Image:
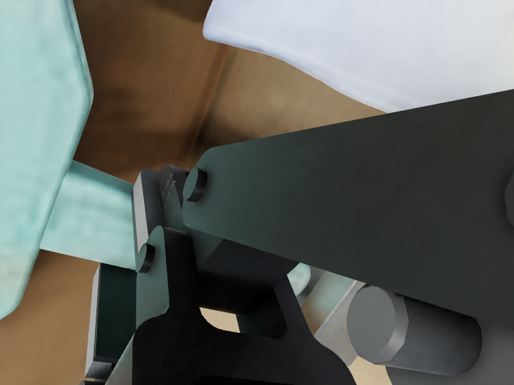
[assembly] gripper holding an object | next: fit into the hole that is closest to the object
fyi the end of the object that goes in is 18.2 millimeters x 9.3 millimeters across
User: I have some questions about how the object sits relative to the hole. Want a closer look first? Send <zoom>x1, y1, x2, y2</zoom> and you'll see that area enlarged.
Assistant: <zoom>260, 210, 390, 340</zoom>
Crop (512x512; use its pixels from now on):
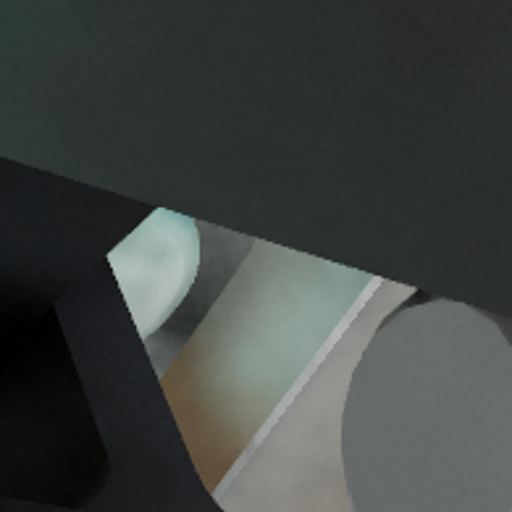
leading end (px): (168, 274)
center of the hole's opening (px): (181, 274)
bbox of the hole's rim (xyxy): [108, 148, 264, 403]
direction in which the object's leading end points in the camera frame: [0.84, 0.33, 0.43]
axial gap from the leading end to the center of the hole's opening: 2.8 mm
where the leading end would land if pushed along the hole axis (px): (194, 281)
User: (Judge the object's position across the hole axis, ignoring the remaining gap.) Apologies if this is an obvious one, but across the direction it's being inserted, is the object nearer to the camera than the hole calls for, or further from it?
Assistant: nearer
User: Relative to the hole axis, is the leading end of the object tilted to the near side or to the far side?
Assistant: far side
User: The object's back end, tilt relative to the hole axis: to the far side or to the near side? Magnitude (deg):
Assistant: near side, 2°
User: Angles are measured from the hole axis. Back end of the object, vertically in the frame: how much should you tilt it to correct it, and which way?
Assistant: 2°, down
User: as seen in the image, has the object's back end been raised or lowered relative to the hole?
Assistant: it's been raised.
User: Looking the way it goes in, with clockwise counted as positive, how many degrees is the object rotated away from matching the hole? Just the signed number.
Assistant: -4
